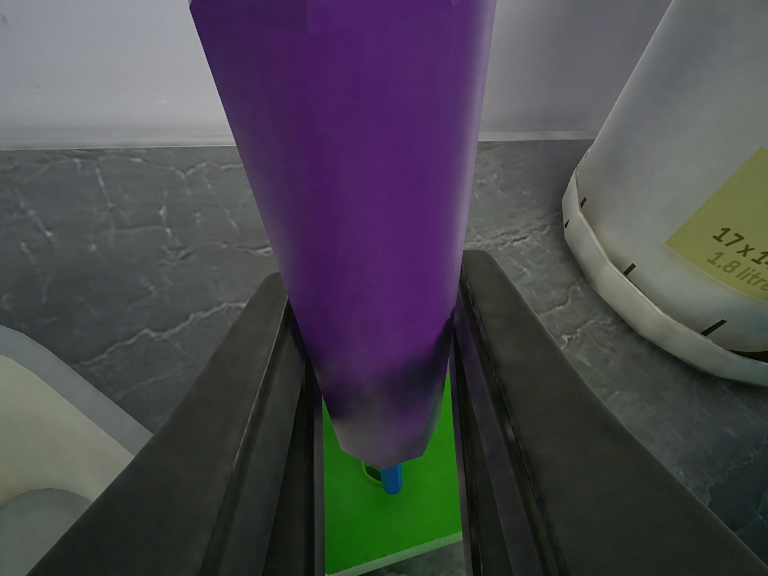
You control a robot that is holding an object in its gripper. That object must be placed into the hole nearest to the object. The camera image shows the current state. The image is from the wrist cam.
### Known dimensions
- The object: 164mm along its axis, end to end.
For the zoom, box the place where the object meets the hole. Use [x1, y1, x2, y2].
[300, 406, 470, 576]
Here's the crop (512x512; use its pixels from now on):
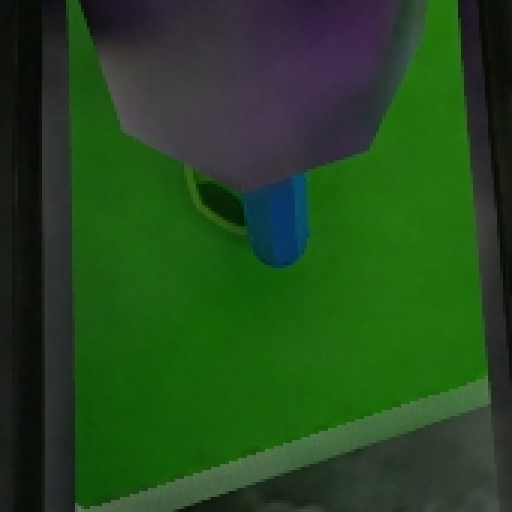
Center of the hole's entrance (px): x=245, y=168
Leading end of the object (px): x=279, y=243
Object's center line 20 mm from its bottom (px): x=271, y=171
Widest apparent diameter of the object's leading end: 56 px
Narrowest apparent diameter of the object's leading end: 53 px
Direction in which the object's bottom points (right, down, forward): [0.04, 0.60, 0.80]
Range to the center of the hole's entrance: 13.6 cm
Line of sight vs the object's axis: 14 degrees
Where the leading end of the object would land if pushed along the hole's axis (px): x=274, y=248
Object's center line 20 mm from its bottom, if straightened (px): x=336, y=174
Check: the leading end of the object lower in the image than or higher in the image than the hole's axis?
Lower
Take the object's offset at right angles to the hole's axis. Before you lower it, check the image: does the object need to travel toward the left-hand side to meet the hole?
Yes
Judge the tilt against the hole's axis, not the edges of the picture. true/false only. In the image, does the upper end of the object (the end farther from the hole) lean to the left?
true
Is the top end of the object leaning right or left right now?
Left
